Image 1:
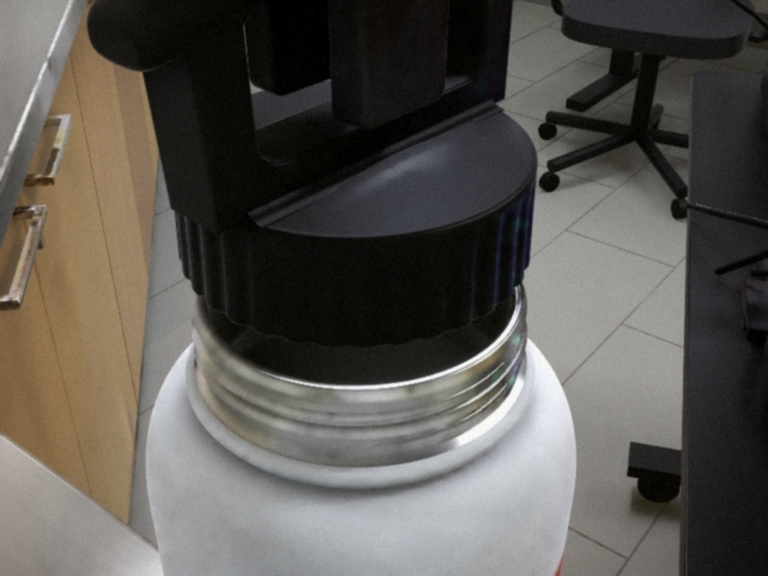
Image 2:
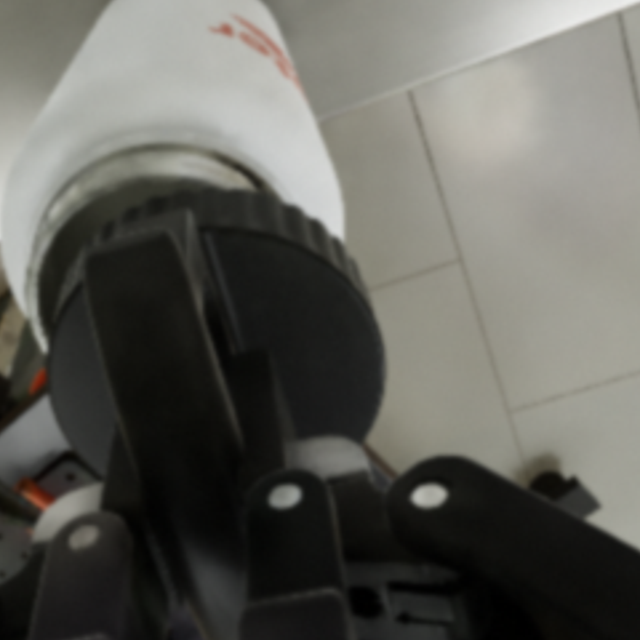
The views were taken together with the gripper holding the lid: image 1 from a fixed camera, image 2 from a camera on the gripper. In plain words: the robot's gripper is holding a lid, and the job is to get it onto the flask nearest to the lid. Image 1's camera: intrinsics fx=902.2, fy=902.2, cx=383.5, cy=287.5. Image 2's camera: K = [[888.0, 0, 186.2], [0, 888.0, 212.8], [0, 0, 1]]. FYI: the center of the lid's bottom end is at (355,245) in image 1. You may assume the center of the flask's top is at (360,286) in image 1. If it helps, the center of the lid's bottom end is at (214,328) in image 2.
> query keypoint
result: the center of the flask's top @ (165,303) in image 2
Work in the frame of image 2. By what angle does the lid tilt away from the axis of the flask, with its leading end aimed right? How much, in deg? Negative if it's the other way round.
+2

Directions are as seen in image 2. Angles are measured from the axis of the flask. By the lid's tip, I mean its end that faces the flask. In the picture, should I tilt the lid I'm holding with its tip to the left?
Yes

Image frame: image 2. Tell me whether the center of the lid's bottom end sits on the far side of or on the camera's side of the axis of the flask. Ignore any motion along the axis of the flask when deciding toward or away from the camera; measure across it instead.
Far side
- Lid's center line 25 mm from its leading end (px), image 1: (355,129)
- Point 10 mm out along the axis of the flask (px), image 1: (359,240)
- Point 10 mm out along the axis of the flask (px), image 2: (163,326)
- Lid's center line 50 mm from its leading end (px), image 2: (208,475)
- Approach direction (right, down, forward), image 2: [0.02, -0.38, 0.92]
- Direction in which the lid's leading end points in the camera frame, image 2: [0.05, -0.38, 0.92]
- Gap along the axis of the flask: 2.0 mm
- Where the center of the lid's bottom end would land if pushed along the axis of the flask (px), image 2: (214,324)
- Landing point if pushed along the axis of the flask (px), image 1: (355,253)

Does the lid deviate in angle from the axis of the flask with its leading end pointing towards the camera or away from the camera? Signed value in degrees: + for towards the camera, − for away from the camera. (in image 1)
-1

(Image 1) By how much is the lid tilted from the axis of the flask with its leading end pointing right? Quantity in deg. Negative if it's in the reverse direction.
-1

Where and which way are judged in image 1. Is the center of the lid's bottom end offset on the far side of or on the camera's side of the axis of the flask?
Far side

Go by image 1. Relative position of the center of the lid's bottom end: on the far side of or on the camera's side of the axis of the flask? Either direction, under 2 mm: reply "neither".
Far side
